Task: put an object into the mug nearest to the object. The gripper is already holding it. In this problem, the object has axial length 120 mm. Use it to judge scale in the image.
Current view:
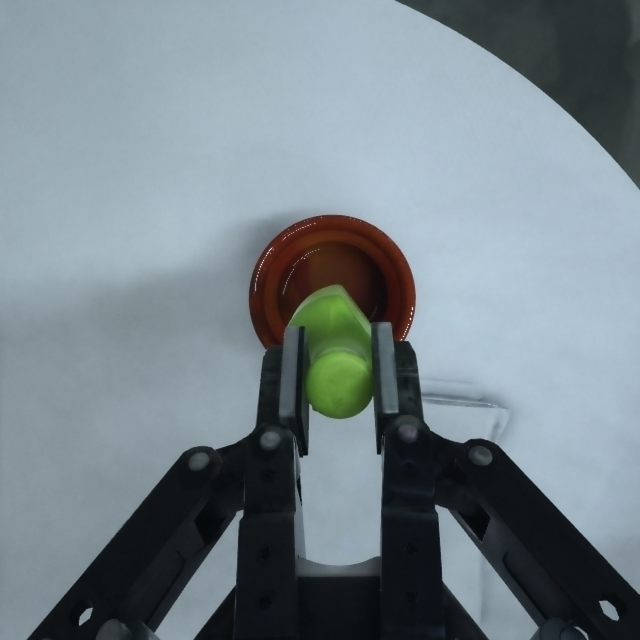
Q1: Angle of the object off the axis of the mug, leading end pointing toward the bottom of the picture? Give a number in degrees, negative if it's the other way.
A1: -7.1

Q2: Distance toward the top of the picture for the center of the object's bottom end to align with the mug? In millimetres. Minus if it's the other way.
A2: +8.5

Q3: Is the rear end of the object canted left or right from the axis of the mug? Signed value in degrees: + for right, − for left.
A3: -0.7

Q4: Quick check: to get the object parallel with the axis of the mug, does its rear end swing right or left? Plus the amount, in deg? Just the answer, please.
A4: 0.7° right

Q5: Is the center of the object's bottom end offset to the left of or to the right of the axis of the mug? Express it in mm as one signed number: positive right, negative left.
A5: +3.8

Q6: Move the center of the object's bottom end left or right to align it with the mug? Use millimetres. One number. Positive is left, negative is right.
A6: +3.8

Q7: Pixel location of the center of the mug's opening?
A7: (331, 299)

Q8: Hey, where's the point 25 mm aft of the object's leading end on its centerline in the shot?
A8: (338, 324)

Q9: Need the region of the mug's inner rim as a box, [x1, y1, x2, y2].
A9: [255, 222, 408, 375]

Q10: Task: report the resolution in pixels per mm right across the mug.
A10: 1.8

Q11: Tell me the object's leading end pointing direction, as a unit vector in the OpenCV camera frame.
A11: [0.04, -0.18, 0.98]

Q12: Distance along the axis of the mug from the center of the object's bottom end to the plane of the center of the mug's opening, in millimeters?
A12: Hard to tell when looking along the axis: about 0 to 10 mm. A look from the side would help.

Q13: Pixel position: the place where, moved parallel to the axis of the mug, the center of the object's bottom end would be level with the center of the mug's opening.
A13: (338, 315)

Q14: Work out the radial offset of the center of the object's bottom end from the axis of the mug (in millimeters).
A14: 9.3
